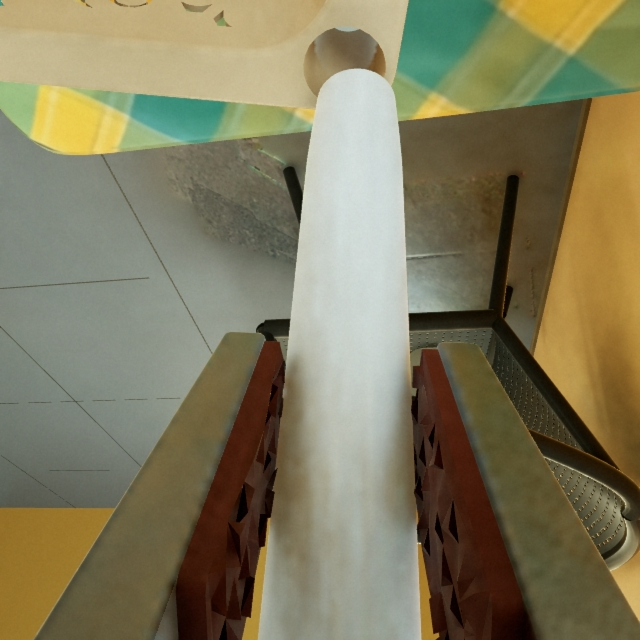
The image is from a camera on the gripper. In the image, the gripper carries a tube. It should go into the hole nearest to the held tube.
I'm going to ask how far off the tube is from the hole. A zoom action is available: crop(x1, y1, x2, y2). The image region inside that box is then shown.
crop(140, 0, 530, 390)
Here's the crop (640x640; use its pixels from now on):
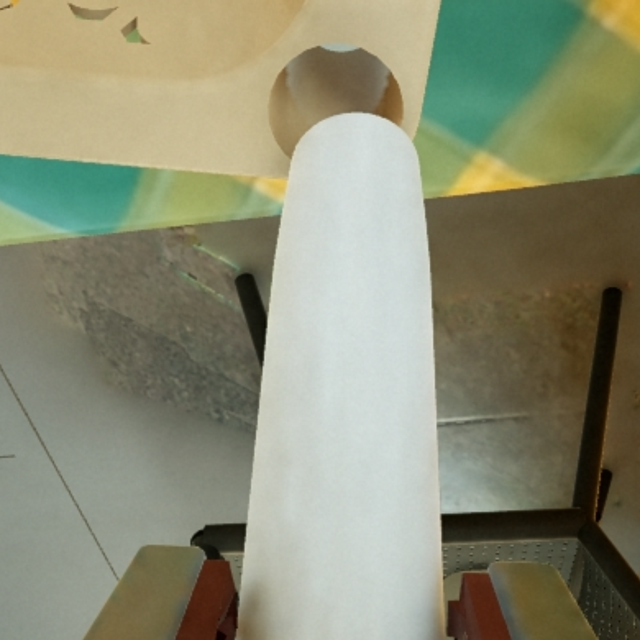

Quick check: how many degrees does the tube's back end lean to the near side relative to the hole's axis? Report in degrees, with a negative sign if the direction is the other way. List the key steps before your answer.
If it were straight, the tube would be seen about 30° from end-on
It's seen about 37° from end-on
Its back end leans 37 - 30 = 7° to the far side, so its leading end points to the near side
Answer: -7

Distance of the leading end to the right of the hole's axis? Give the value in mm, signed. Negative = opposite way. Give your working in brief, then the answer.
Leading end at (354, 168), hole at (335, 112)
Gap along the axis ≈ 7.0 mm
Pushed straight in, it lands at (356, 137)
Its miss has a component of 22.0 px right
Scale that way ≈ 8.2 px/mm
Offset = 22.0 / 8.2 = 2.7 mm
Answer: 2.7

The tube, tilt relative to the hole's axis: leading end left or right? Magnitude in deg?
1° left

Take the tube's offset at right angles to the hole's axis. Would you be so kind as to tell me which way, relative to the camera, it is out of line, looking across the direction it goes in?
Away from the camera

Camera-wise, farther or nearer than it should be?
Farther
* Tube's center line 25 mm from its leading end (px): (349, 323)
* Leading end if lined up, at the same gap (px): (333, 143)
